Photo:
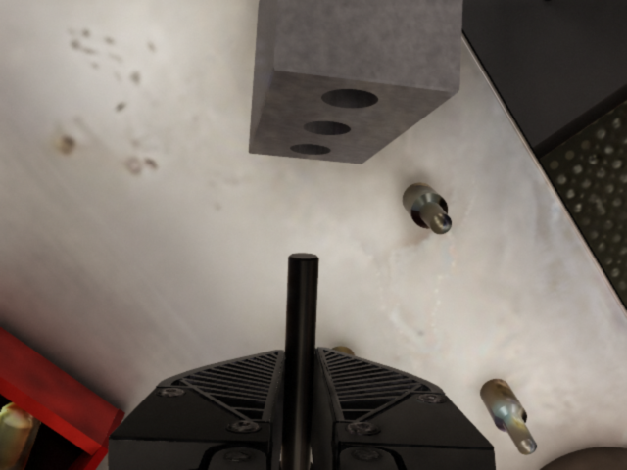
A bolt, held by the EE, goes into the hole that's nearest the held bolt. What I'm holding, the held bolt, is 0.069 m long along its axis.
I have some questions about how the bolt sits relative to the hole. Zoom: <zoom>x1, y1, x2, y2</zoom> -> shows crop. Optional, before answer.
<zoom>110, 90, 470, 450</zoom>
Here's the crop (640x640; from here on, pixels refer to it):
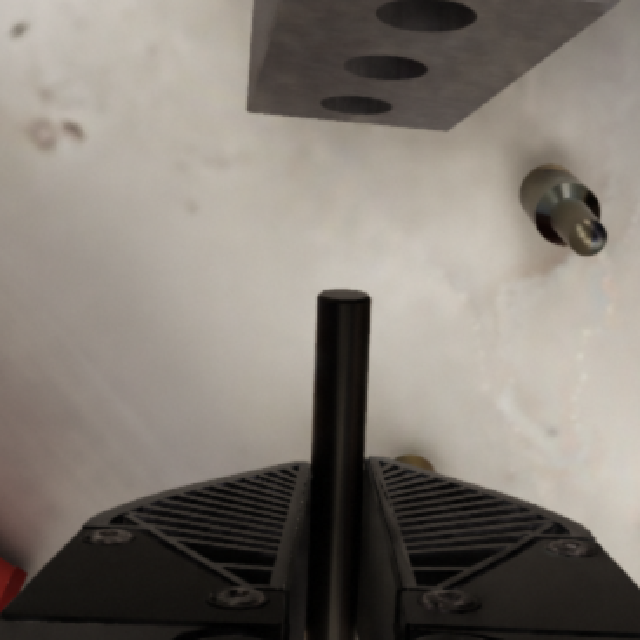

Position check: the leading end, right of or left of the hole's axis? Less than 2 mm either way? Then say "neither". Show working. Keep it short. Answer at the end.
Leading end at (344, 294), hole at (385, 68)
Gap along the axis ≈ 34.2 mm
Pushed straight in, it lands at (357, 67)
Its miss has a component of 27.8 px left
Scale that way ≈ 6.66 px/mm
Offset = 27.8 / 6.66 = 4.2 mm
Final answer: Left

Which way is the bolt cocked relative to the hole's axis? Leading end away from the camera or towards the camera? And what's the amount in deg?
15° towards
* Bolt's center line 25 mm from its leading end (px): (337, 455)
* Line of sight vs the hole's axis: 74°
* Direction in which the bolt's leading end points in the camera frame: [0.04, -0.99, -0.17]
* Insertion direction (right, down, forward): [0.06, -0.99, 0.09]
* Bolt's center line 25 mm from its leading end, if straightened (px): (334, 466)
